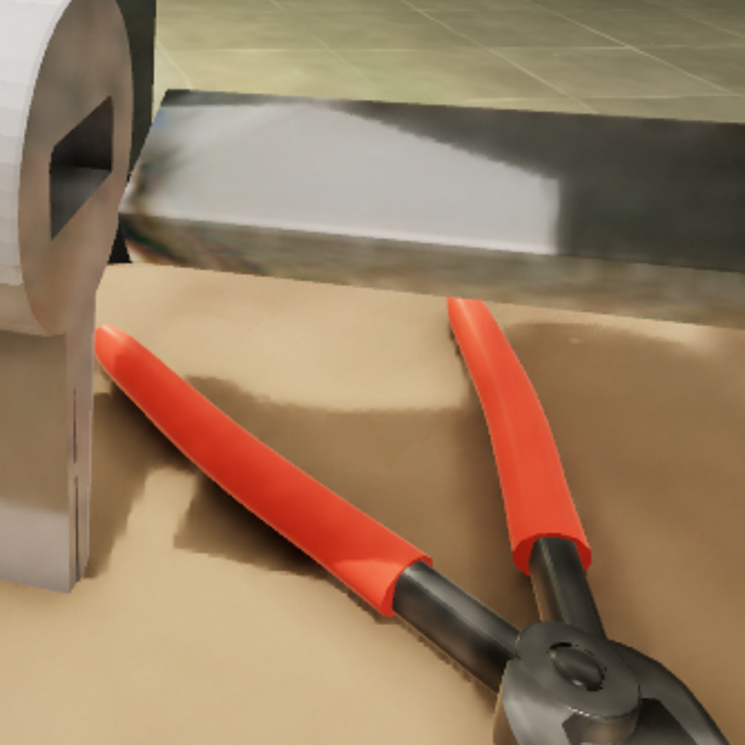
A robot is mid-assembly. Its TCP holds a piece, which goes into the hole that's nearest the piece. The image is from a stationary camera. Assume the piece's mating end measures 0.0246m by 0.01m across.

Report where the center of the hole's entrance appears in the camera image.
[84, 162]
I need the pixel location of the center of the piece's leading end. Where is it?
[149, 169]
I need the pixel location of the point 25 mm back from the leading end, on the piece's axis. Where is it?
[331, 185]
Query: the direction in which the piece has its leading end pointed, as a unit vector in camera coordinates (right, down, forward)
[-0.96, -0.09, 0.27]
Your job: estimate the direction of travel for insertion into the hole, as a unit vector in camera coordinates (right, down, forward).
[-0.97, -0.13, 0.18]
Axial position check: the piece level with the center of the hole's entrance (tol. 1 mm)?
no
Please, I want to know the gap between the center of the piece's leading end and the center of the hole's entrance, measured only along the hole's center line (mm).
10.0
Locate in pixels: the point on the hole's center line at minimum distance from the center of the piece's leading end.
[153, 171]
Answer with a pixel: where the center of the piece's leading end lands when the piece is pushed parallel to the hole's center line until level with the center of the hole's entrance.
[79, 160]
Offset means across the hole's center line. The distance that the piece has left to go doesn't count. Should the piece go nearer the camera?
No
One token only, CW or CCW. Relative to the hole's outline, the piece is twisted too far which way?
CCW
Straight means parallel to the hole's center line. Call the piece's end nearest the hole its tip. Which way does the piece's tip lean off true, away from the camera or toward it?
Away
